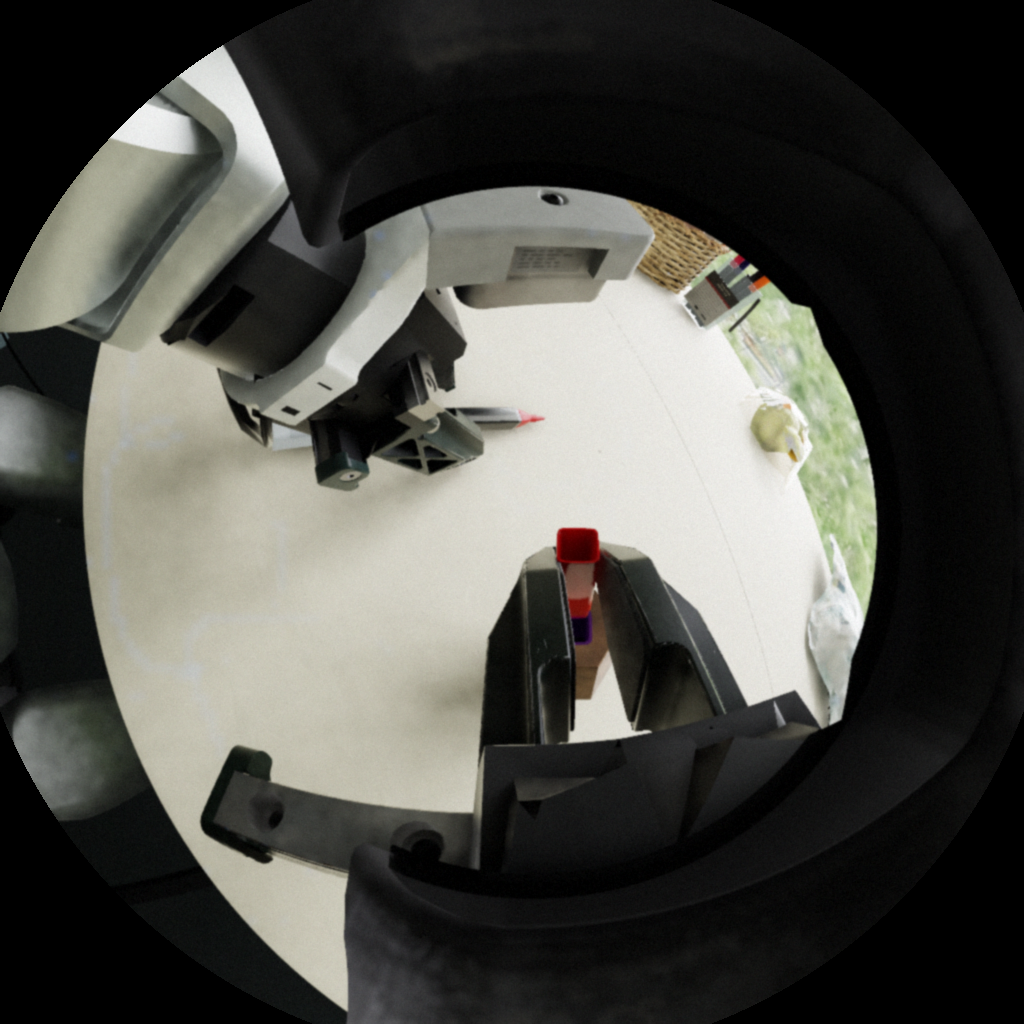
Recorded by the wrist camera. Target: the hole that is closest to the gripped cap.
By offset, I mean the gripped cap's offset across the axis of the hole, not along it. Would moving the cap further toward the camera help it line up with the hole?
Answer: Yes
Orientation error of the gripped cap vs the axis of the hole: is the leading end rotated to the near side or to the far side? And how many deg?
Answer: 6° to the far side
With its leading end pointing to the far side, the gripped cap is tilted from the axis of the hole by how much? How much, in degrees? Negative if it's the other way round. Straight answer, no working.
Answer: 6
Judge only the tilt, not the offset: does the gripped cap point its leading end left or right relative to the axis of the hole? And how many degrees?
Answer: 1° left
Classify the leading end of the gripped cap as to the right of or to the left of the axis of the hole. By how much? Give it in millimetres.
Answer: 0 mm
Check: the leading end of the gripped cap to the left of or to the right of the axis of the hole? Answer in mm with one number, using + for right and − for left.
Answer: 0
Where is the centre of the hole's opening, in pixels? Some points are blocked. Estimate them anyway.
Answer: [571, 626]
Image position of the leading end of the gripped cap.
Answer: [572, 605]
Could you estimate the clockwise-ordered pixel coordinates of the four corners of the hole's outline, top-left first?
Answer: [554, 611], [588, 611], [589, 642], [552, 642]
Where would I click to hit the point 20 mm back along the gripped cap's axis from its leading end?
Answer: [575, 575]
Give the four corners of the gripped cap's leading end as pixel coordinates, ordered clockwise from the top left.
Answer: [557, 591], [587, 592], [588, 619], [556, 619]
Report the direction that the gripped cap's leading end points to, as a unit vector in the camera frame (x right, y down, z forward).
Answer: [0.10, 0.64, 0.76]
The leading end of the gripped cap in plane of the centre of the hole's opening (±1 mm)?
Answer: No
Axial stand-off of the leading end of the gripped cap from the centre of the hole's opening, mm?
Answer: 11 mm
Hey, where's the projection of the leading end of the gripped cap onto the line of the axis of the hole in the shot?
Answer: [571, 610]
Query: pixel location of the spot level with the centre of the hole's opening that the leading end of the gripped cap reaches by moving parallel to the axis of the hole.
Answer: [572, 622]
